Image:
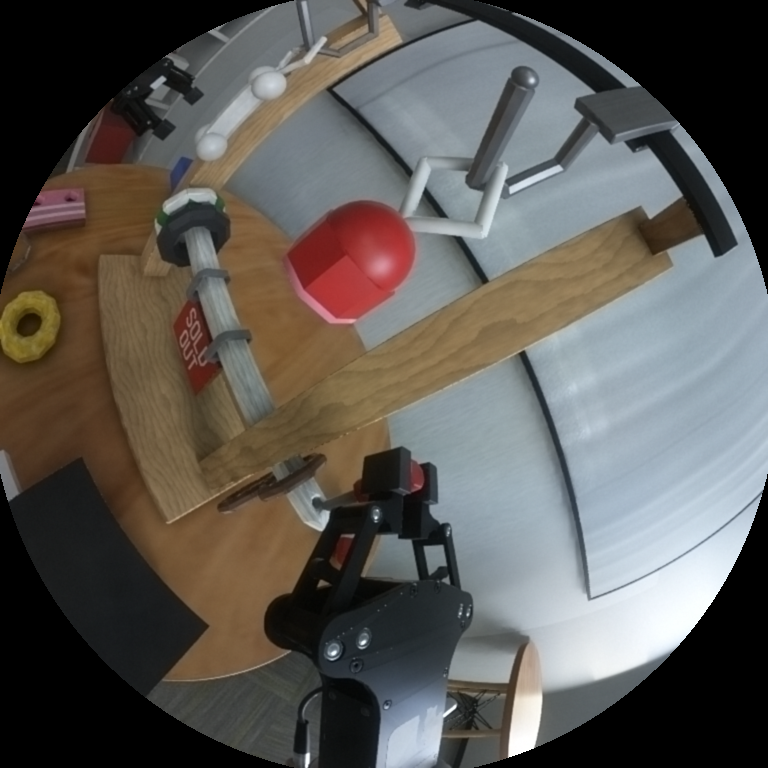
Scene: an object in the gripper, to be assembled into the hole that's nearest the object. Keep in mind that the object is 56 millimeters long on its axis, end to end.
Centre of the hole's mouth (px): (318, 502)
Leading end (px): (323, 507)
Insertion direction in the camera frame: [-0.80, 0.42, 0.42]
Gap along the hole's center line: 4.6 mm
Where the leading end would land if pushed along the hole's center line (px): (317, 508)
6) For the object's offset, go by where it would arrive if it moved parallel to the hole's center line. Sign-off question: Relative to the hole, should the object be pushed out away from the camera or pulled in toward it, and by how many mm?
Out away from the camera, 2.0 mm
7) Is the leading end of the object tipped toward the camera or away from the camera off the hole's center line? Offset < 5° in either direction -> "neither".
neither
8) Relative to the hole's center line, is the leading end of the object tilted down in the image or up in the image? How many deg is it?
Down, 5°
